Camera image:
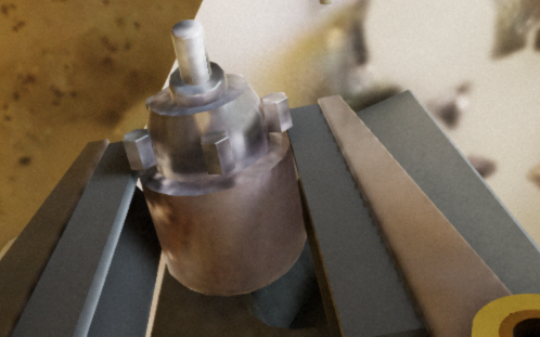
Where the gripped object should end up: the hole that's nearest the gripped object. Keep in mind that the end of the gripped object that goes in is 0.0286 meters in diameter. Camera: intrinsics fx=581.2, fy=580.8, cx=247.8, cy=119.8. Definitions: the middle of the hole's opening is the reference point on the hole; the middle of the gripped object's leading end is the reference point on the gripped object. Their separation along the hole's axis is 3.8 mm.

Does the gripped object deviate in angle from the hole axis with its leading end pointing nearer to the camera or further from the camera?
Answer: further
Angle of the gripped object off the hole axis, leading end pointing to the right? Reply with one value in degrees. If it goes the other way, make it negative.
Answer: -13.5
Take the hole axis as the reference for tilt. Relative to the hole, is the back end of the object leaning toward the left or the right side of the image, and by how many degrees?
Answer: Toward the right side, 13.5 degrees
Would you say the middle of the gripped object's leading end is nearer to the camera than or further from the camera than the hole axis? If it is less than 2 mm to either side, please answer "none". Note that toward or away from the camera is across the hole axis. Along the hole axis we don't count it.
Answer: further
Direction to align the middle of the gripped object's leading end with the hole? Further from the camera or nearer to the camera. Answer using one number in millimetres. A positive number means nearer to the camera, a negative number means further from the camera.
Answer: 11.3
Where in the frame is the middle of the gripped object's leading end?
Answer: (238, 250)
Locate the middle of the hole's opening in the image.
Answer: (324, 257)
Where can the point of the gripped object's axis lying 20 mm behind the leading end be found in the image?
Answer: (217, 166)
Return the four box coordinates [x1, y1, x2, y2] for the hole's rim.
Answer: [243, 200, 413, 329]
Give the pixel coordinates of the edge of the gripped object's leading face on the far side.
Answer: (224, 215)
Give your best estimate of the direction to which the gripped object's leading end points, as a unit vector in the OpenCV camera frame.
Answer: [0.19, 0.89, 0.42]
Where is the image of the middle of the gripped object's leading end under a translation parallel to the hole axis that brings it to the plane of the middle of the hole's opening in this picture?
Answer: (246, 264)
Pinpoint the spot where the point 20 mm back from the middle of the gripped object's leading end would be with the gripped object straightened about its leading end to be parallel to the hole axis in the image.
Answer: (192, 171)
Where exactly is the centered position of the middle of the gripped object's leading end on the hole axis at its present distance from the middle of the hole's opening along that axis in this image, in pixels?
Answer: (316, 242)
